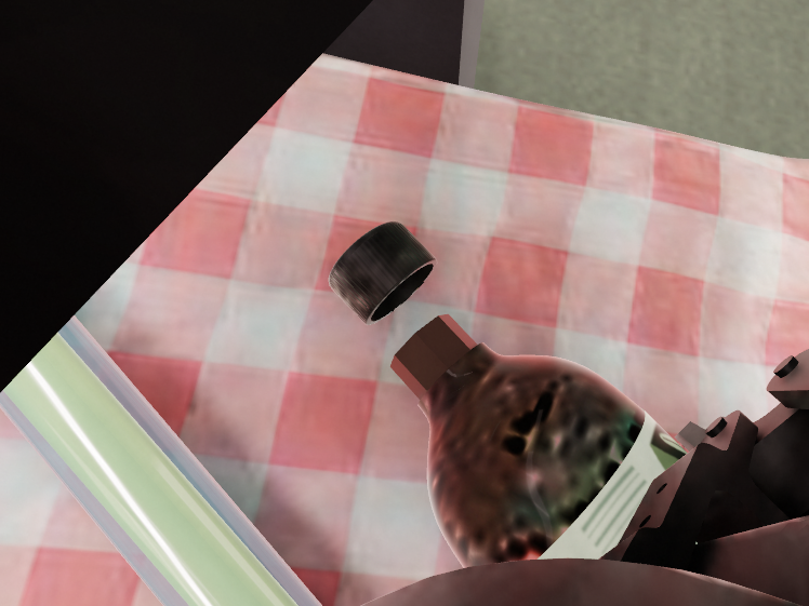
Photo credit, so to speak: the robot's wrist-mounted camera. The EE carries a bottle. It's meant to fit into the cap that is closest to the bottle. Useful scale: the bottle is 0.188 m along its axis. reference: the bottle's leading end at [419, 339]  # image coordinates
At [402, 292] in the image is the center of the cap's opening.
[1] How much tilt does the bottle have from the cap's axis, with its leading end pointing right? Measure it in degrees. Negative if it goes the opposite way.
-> 0
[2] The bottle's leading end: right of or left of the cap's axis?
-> Left
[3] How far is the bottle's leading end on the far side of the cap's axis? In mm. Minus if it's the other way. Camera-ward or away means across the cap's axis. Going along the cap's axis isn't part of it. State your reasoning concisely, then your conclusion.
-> Leading end at [419, 339], cap at [402, 292]
Gap along the axis ≈ 13.4 mm
Pushed straight in, it lands at [389, 308]
Its miss has a component of 2.4 px away from the camera
Scale that way ≈ 0.61 px/mm
Offset = 2.4 / 0.61 = 3.9 mm
Answer: 3.9
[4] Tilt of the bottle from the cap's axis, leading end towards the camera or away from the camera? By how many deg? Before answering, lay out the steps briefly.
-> Leading end at [419, 339]
50 mm back along its center line: [536, 464]
If it were straight, that would be at [535, 460]
The difference has a component of 4.8 px towards the camera
At about 0.86 px/mm, that's 4.8 / 0.86 = 5.6 mm
Its back end leans asin(5.6 / 50) = 6° that way, so its leading end points away from the camera
Answer: 6° away
